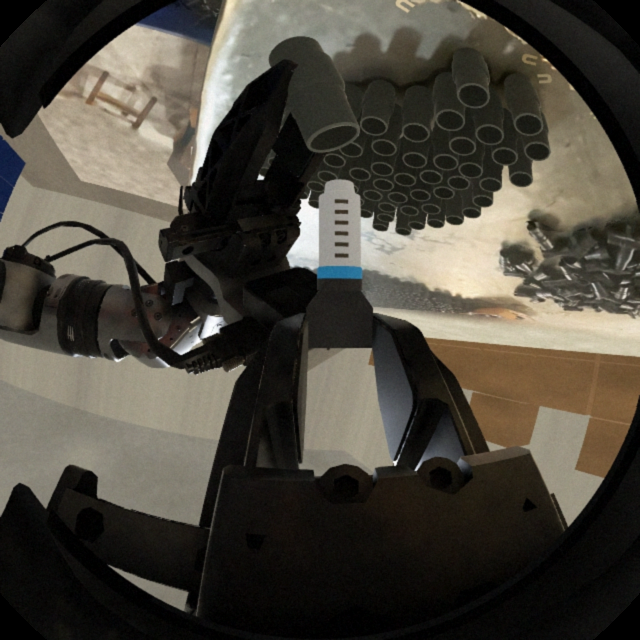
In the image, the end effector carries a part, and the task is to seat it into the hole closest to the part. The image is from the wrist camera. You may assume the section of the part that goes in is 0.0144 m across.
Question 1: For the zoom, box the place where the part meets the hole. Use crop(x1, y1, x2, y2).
crop(260, 80, 530, 350)
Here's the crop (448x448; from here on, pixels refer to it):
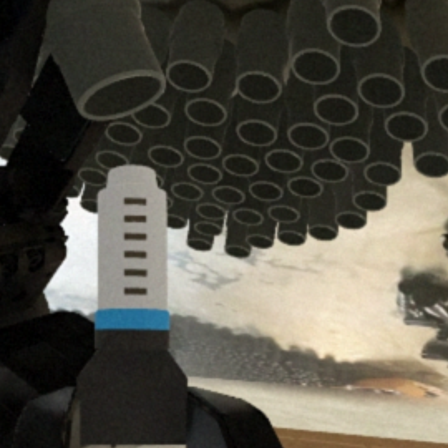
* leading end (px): [132, 172]
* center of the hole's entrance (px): [123, 98]
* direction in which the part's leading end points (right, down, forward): [0.00, -0.99, -0.13]
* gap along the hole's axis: 18.1 mm
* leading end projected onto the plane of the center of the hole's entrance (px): [104, 104]
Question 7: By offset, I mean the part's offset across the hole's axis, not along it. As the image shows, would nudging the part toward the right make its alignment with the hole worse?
No
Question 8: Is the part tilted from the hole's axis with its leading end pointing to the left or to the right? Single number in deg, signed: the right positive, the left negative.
+19
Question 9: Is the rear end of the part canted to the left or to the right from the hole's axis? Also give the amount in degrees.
left, 19°
